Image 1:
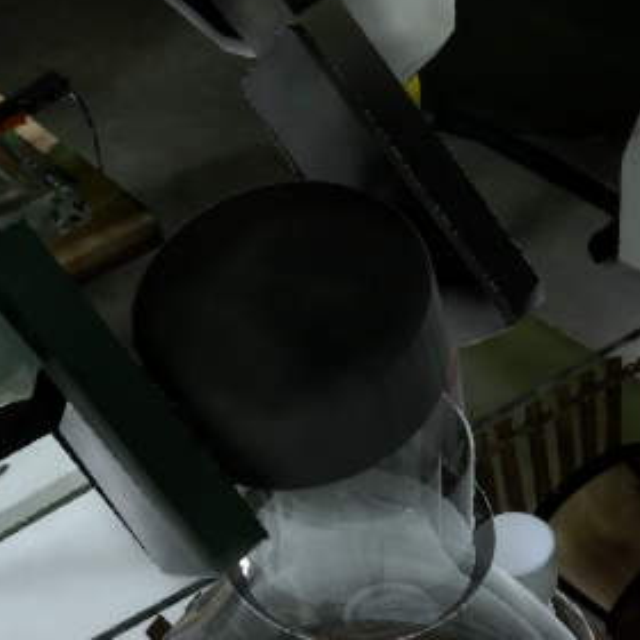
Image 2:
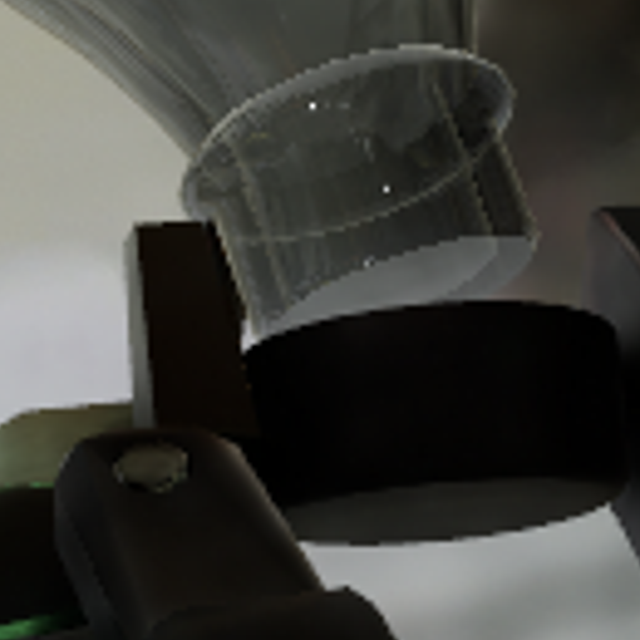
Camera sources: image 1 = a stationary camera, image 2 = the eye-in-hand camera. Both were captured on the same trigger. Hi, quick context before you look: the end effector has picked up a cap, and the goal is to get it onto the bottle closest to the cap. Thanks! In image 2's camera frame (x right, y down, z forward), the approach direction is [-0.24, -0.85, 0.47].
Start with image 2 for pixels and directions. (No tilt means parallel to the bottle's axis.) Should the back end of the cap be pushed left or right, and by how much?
Right, 13°
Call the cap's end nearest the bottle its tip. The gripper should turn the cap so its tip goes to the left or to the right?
So the tip goes to the left.
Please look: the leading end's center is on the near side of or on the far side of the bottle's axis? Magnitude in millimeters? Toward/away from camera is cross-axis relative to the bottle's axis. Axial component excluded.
Near side, 5.8 mm
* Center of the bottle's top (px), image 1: (349, 437)
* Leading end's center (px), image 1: (302, 365)
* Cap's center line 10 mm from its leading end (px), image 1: (282, 303)
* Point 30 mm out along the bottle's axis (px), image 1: (332, 195)
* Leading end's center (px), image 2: (424, 353)
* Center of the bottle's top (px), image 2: (398, 299)
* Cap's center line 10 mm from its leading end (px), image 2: (434, 479)
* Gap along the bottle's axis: 6.5 mm
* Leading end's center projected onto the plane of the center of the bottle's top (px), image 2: (398, 278)
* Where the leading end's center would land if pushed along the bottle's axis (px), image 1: (307, 413)
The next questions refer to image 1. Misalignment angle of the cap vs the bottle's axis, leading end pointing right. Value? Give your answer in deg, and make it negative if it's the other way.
8
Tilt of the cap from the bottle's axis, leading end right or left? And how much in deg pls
Right, 8°
